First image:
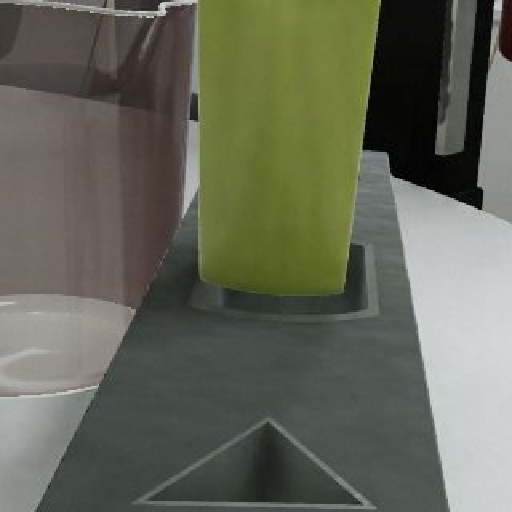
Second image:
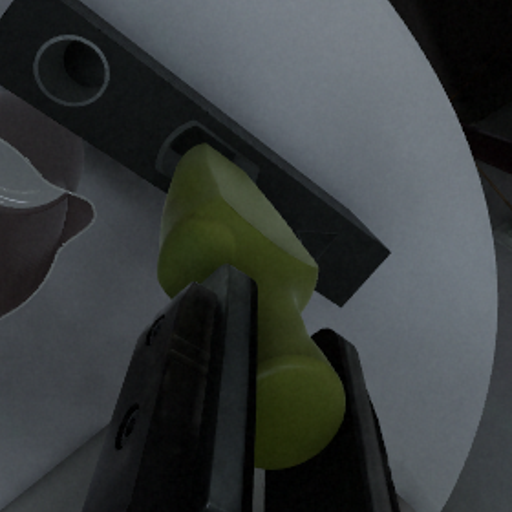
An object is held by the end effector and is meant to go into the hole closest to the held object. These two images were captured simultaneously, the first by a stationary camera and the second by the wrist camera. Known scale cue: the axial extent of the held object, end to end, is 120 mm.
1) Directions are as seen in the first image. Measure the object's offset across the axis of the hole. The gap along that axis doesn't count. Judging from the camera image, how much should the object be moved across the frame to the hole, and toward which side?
2.3 mm toward the right
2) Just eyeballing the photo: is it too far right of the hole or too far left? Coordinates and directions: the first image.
It's too far left.
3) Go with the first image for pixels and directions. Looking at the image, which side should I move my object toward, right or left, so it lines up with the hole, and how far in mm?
Right, 2.3 mm
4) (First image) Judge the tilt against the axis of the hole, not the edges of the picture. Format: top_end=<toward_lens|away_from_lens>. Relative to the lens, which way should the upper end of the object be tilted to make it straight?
top_end=toward_lens
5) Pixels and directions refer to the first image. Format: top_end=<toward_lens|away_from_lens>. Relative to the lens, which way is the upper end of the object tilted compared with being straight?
top_end=away_from_lens
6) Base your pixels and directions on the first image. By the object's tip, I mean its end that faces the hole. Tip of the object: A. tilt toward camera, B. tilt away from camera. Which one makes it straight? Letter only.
B
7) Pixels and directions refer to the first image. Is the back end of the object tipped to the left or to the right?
right
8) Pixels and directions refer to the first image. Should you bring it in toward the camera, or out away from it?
Out away from it
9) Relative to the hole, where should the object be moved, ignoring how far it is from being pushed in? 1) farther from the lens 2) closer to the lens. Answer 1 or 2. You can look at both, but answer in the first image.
1
